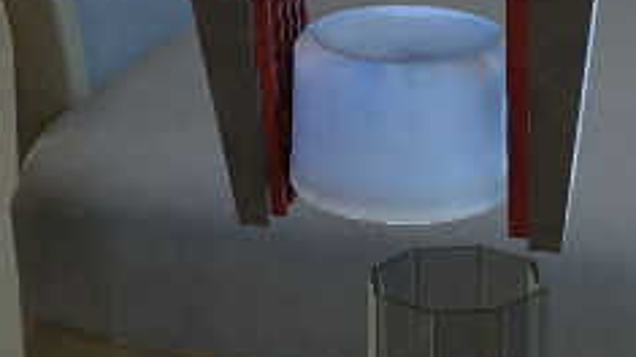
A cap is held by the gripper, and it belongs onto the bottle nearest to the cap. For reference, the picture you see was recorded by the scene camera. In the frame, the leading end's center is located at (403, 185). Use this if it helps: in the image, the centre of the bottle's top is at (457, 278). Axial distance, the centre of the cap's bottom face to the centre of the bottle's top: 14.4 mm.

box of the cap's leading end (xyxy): [290, 147, 515, 227]
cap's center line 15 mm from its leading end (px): (405, 85)
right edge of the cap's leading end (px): (515, 188)
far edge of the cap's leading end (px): (404, 146)
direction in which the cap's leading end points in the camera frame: [-0.02, 0.95, 0.30]
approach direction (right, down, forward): [-0.01, 0.95, 0.30]
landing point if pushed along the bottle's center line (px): (402, 279)
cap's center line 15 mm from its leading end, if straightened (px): (403, 85)
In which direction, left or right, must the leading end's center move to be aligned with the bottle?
right
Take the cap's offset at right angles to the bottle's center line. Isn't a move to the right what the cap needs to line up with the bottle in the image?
Yes
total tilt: 1°
